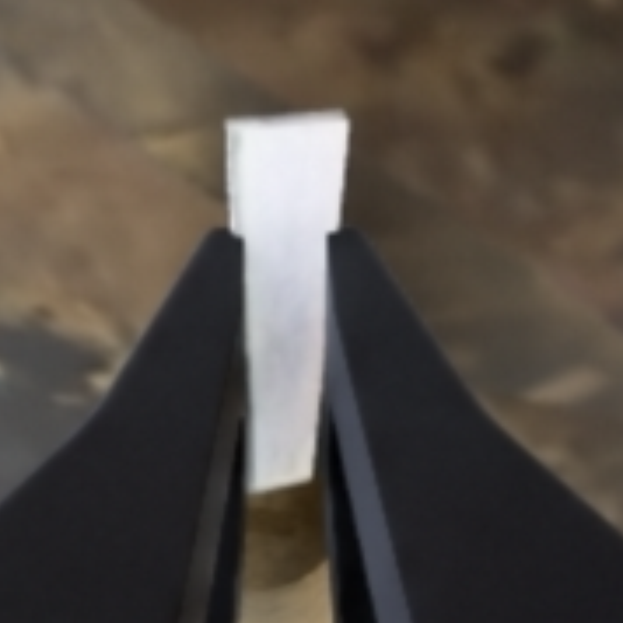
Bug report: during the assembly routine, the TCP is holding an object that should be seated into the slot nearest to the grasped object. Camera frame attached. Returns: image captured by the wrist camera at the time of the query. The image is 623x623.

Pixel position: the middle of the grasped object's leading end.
(276, 484)
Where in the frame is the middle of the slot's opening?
(251, 519)
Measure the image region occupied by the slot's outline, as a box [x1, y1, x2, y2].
[203, 500, 299, 538]
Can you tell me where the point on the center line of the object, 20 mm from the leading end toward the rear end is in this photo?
(280, 306)
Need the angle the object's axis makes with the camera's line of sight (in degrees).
49
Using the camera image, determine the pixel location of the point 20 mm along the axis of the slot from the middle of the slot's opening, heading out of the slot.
(248, 382)
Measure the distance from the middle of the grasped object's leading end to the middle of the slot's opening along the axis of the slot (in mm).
5.4
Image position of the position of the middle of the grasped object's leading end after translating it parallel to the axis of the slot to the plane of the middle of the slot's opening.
(276, 518)
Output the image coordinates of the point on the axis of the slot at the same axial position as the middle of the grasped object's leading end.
(250, 485)
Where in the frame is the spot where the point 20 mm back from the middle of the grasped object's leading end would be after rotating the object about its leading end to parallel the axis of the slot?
(276, 336)
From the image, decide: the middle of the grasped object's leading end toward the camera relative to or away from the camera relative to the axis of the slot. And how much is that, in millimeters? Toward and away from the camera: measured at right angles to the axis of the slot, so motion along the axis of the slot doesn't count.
0.2 mm away
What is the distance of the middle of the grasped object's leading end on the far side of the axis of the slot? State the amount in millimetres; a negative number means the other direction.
+0.2
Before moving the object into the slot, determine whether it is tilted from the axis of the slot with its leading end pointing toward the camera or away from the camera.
toward
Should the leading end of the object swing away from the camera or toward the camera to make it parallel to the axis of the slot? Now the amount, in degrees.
12° away
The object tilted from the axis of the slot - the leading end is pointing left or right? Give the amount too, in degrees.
1° left
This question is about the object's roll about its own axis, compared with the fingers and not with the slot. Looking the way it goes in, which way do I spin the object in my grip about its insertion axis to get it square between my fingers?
Clockwise
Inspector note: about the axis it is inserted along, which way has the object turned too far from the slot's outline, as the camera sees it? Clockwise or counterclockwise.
counterclockwise
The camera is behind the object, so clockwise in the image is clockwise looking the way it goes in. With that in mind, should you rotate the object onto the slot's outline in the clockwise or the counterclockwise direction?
Rotate it in the clockwise direction.
